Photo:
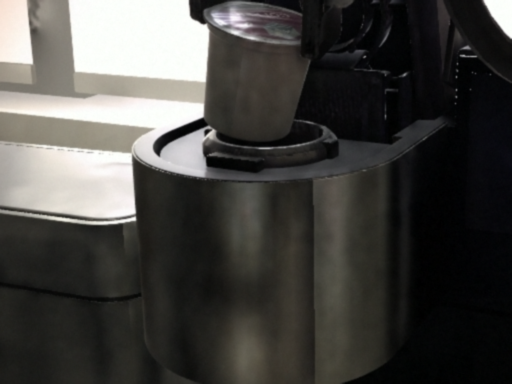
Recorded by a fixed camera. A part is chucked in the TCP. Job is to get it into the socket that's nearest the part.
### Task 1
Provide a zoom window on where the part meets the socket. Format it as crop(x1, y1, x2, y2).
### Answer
crop(60, 0, 370, 310)
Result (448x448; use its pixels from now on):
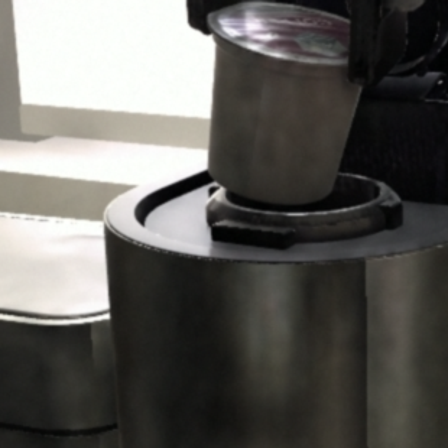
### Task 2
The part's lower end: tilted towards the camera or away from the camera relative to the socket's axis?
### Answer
Away
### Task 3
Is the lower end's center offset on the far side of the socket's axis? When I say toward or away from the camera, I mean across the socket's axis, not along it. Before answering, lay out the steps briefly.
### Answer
Lower end at (270, 177), socket at (302, 191)
Gap along the axis ≈ 5.7 mm
Pushed straight in, it lands at (270, 196)
Its miss has a component of 3.7 px towards the camera
Scale that way ≈ 0.85 px/mm
Offset = 3.7 / 0.85 = 4.4 mm
=> No
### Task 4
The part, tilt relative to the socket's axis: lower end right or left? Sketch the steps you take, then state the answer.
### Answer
Lower end at (270, 177)
30 mm back along its center line: (287, 81)
If it were straight, that would be at (266, 75)
The difference has a component of 20.1 px right
At about 3.53 px/mm, that's 20.1 / 3.53 = 5.7 mm
Its tail end leans asin(5.7 / 30) = 11° that way, so its lower end points left
=> Left
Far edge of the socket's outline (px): (301, 173)
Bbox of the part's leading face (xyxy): [206, 150, 332, 206]
